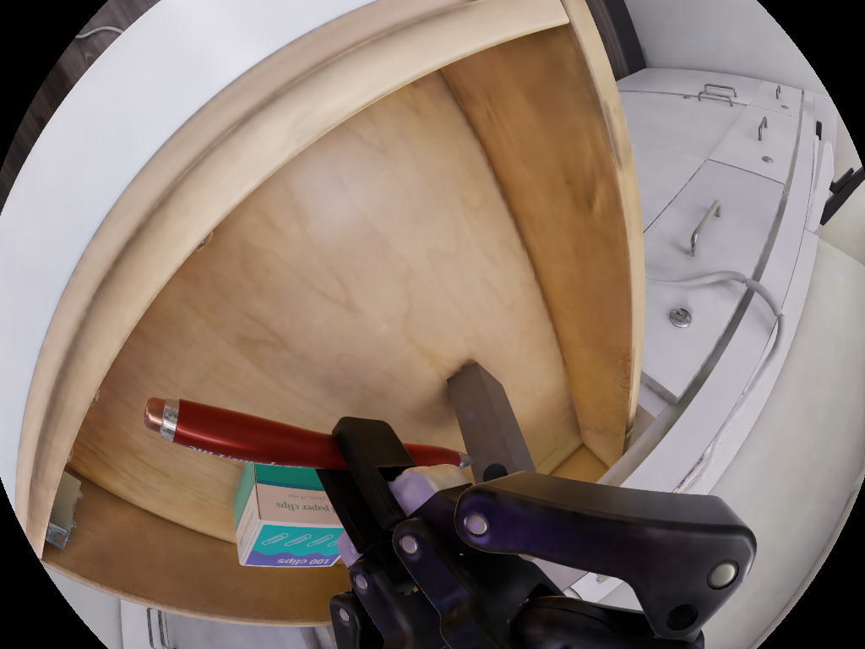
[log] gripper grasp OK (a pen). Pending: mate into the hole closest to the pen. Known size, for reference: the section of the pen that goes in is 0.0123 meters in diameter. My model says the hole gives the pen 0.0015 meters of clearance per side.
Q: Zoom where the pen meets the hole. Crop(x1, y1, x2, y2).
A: crop(410, 410, 530, 530)
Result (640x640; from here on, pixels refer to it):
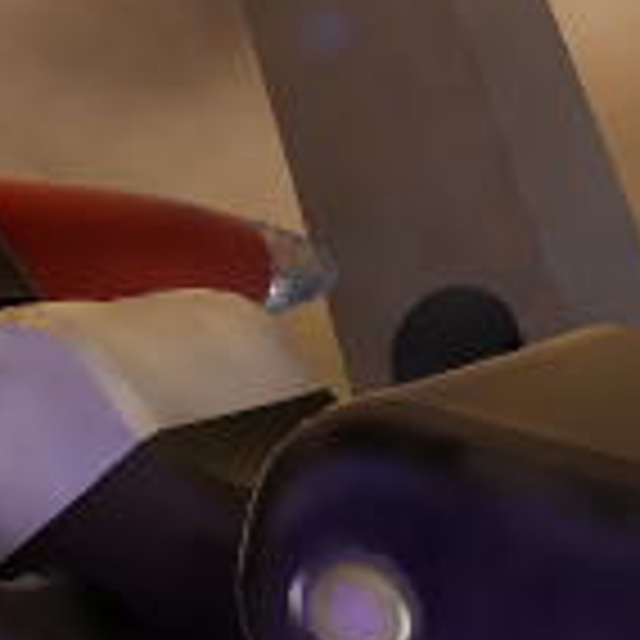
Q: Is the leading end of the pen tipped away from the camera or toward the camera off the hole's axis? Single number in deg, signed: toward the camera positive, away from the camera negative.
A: -1
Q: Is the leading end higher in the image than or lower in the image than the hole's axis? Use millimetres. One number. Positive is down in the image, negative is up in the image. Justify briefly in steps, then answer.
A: Leading end at [320, 273], hole at [455, 354]
Gap along the axis ≈ 27.8 mm
Pushed straight in, it lands at [449, 318]
Its miss has a component of 32.7 px up in the image
Scale that way ≈ 9.39 px/mm
Offset = 32.7 / 9.39 = 3.5 mm
Final answer: -3.5
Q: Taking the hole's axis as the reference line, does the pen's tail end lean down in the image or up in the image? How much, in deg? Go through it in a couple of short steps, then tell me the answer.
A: Leading end at [320, 273]
30 mm back along its center line: [118, 267]
If it were straight, that would be at [133, 201]
The difference has a component of 66.5 px down in the image
At about 12.57 px/mm, that's 66.5 / 12.57 = 5.3 mm
Its tail end leans asin(5.3 / 30) = 10° that way, so its leading end points up in the image
Final answer: 10° down
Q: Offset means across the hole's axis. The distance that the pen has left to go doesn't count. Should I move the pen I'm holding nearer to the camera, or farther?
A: I should move it nearer.
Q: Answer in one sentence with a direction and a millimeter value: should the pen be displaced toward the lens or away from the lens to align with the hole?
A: It should be displaced 2.2 mm toward the lens.
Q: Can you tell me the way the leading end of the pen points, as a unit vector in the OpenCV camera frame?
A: [0.61, 0.35, 0.71]
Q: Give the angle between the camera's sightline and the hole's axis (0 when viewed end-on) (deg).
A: 26
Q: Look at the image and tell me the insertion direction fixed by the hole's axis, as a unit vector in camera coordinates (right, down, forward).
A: [0.58, 0.51, 0.64]
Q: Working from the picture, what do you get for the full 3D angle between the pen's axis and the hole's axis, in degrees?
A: 10
